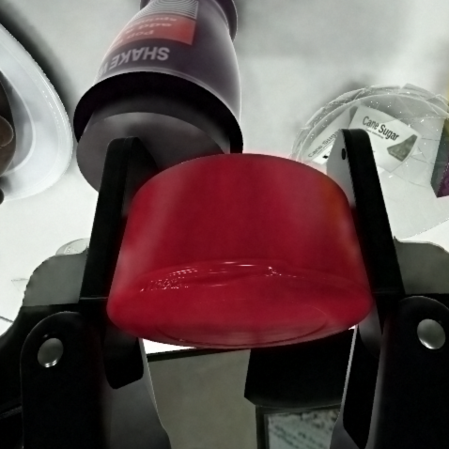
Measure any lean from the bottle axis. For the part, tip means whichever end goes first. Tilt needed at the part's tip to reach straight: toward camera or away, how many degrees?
Away, 2.9°

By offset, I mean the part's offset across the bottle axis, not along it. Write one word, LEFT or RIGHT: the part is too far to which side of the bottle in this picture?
RIGHT

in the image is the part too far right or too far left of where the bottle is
too far right

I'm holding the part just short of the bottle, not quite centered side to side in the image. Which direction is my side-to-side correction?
Leftward.

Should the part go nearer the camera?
No
